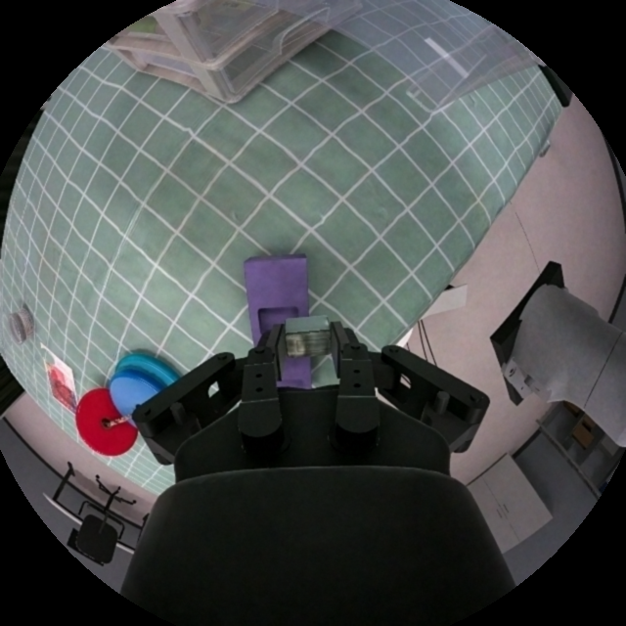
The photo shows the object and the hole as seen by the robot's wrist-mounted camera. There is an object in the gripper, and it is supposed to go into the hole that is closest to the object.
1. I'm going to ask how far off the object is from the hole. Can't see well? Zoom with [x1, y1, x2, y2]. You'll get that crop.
[240, 270, 390, 420]
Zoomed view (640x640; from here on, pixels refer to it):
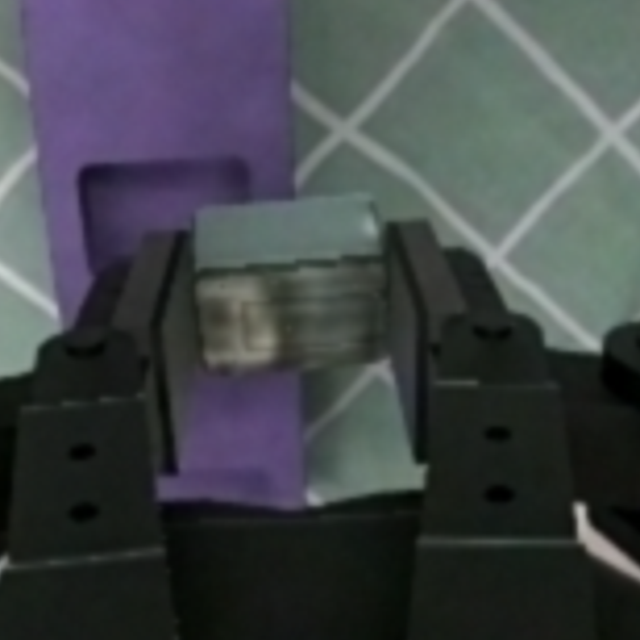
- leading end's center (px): (286, 251)
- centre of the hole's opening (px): (166, 220)
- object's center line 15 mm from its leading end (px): (291, 307)
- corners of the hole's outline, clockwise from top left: (74, 165), (248, 155), (255, 272), (89, 281)
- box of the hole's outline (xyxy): [74, 155, 255, 281]
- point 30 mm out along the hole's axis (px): (157, 293)
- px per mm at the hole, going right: 5.3
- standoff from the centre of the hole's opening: 20 mm
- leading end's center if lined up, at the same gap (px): (160, 266)
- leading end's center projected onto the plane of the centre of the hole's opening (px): (279, 206)

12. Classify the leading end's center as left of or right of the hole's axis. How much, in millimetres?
right, 21 mm

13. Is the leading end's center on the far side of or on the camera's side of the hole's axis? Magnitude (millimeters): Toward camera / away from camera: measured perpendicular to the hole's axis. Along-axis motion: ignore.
camera's side, 3 mm

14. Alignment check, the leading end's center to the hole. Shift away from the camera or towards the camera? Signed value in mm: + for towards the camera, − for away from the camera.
-3

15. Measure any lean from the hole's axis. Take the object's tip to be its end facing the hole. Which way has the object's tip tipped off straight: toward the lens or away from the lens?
Toward the lens, by 10.9°.

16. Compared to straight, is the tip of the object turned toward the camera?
Yes
